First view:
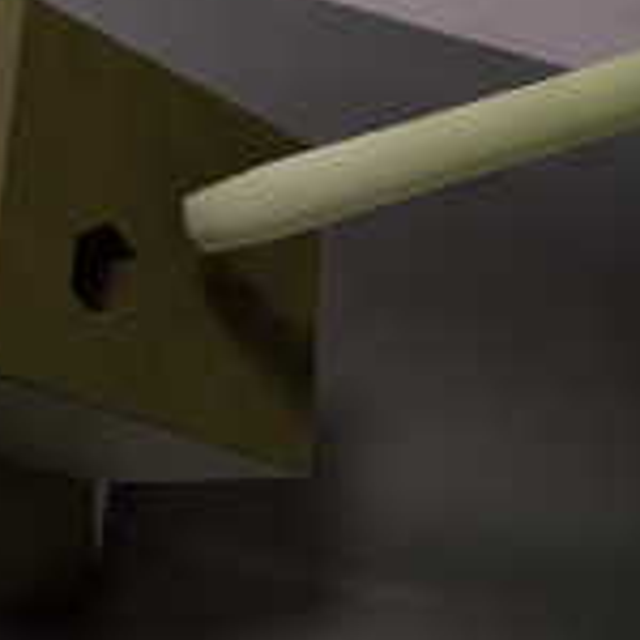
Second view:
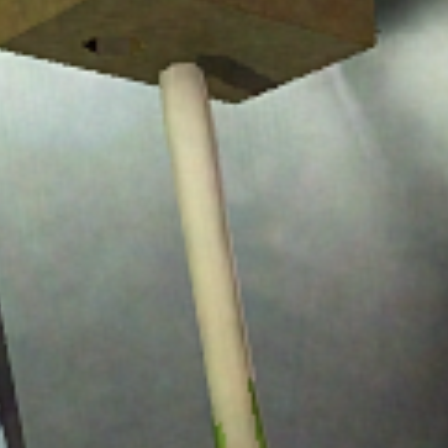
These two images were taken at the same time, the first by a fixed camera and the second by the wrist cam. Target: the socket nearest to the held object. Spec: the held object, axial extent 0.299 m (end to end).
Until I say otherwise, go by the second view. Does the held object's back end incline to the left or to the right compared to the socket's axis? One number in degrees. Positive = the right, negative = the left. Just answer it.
8

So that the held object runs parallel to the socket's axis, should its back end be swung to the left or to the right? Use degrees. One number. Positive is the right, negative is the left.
-8

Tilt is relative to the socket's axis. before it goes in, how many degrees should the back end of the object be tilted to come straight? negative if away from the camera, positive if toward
-5°

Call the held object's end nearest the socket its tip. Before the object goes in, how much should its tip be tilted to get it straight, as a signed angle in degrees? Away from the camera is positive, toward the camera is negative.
-5°
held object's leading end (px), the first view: (190, 225)
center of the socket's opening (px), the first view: (105, 272)
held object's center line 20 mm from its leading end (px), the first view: (394, 163)
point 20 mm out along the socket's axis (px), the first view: (301, 246)
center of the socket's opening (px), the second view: (114, 45)
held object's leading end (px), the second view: (179, 64)
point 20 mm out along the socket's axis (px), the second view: (112, 182)
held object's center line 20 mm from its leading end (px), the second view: (201, 195)
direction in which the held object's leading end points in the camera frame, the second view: [-0.21, -0.85, 0.48]
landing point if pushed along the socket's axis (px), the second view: (179, 44)
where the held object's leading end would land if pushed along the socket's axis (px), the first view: (164, 229)

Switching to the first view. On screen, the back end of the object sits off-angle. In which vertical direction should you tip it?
Down
